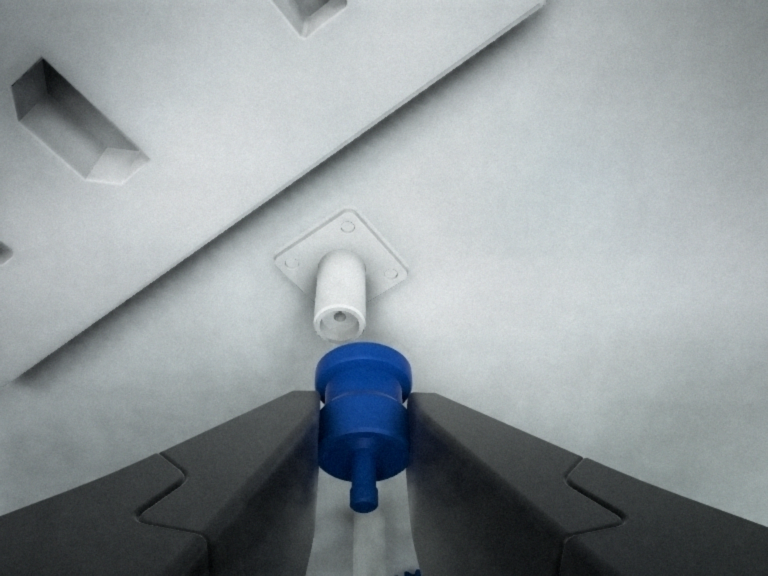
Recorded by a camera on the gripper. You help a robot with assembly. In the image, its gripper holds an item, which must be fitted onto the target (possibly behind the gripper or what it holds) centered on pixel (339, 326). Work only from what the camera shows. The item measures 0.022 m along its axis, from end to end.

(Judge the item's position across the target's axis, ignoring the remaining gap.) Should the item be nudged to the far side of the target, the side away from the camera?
No
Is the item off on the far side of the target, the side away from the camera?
Yes
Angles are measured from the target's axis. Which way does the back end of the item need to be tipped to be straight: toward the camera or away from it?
The back end needs to be tipped toward the camera.
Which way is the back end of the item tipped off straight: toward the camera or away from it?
The back end is tipped away from the camera.
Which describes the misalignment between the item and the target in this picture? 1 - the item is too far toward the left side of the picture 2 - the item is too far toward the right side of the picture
2
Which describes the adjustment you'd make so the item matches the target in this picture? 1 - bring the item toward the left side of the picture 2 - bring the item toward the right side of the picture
1
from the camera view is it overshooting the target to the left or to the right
to the right
